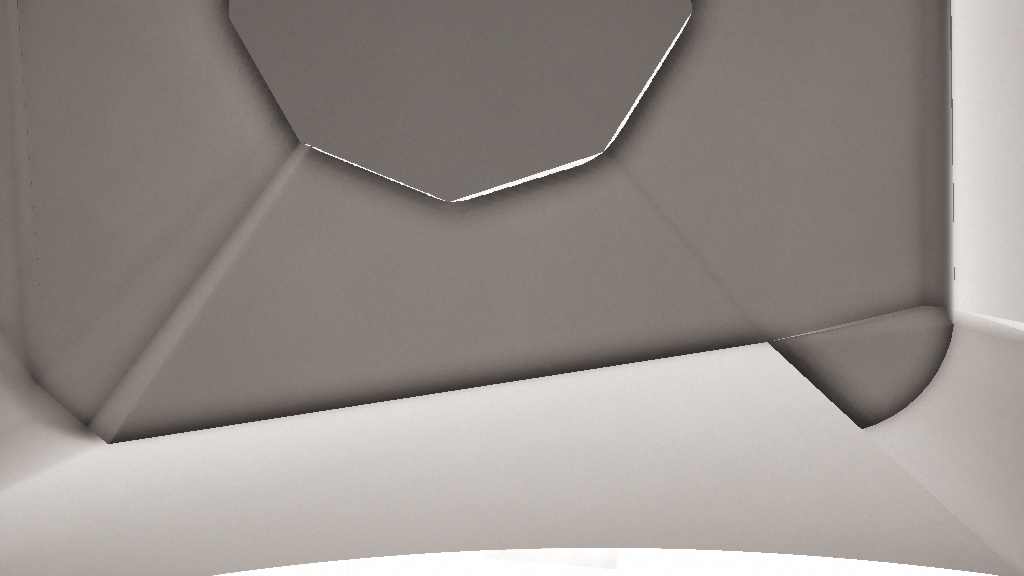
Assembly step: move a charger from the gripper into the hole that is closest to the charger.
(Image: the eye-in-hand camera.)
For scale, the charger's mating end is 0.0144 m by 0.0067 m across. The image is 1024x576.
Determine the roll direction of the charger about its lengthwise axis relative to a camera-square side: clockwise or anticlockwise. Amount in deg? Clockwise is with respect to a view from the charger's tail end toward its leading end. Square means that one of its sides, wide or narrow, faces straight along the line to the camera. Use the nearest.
12 degrees anticlockwise

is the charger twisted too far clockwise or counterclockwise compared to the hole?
counterclockwise

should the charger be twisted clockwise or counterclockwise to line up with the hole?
clockwise

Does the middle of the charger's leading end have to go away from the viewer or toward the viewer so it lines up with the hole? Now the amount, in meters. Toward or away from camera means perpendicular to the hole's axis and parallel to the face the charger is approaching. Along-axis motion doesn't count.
0.006 m away

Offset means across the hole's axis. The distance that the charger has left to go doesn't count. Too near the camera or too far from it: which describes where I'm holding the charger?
Too near the camera.

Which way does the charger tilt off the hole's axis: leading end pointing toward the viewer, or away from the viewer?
toward

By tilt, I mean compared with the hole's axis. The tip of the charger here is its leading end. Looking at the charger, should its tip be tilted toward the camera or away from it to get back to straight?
away

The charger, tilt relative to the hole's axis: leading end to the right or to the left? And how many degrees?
7 degrees right

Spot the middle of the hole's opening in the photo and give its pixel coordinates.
(551, 540)

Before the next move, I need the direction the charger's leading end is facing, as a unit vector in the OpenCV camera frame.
[0.03, 0.96, 0.27]

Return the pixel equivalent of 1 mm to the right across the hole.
9.4

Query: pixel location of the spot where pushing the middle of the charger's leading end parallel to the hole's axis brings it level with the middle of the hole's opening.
(534, 573)
